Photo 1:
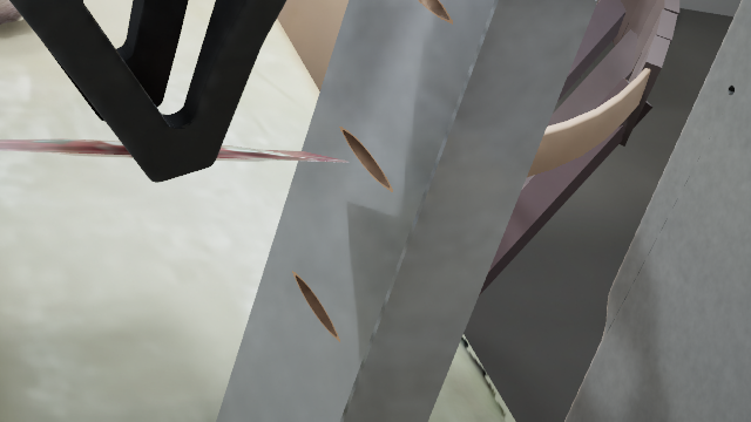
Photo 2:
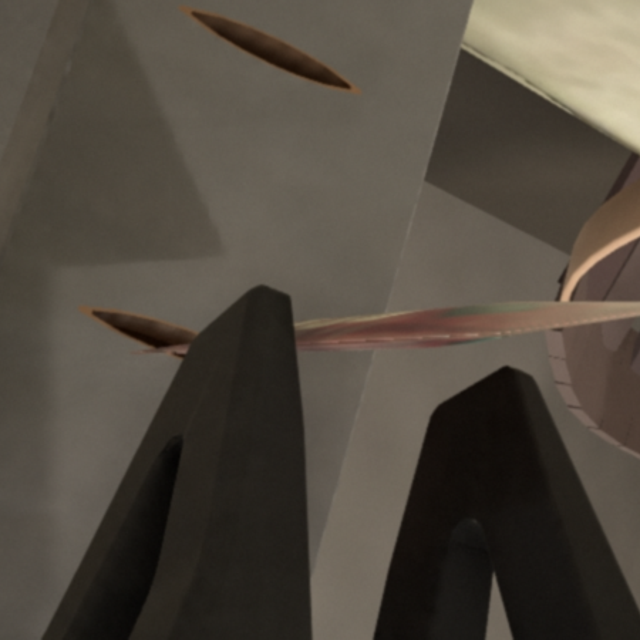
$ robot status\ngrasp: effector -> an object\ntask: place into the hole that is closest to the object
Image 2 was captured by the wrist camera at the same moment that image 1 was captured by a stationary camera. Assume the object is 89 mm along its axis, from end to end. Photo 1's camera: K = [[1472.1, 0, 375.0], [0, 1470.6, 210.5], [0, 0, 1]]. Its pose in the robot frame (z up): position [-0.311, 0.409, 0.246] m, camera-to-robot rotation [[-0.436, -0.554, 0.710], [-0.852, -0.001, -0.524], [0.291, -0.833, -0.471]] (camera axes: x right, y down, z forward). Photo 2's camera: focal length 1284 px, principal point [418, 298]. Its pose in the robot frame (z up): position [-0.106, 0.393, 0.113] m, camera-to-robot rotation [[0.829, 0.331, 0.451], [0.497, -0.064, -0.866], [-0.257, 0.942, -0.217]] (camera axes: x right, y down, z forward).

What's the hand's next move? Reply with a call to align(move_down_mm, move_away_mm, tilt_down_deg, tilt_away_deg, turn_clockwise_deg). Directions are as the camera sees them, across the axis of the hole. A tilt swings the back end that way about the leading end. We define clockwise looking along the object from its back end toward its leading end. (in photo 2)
align(-0.2, -0.1, -1, 0, 0)
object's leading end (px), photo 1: [326, 156]
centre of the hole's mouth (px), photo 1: [365, 158]
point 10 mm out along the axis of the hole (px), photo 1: [329, 157]
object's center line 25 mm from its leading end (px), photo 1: [232, 153]
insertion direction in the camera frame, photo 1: [0.85, 0.00, 0.52]
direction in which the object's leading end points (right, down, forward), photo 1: [0.85, 0.01, 0.53]
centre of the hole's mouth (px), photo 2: [182, 343]
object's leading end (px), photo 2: [210, 341]
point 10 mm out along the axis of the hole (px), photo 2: [208, 340]
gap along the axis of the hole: 10.7 mm
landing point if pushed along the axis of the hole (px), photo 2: [182, 344]
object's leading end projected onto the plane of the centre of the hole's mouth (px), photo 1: [365, 157]

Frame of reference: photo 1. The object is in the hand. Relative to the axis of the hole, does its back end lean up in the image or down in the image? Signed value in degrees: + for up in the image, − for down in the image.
1

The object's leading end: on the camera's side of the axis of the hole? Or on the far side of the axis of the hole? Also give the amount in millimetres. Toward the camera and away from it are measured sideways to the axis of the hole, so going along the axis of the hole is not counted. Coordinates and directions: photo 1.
0.1 mm to the far side
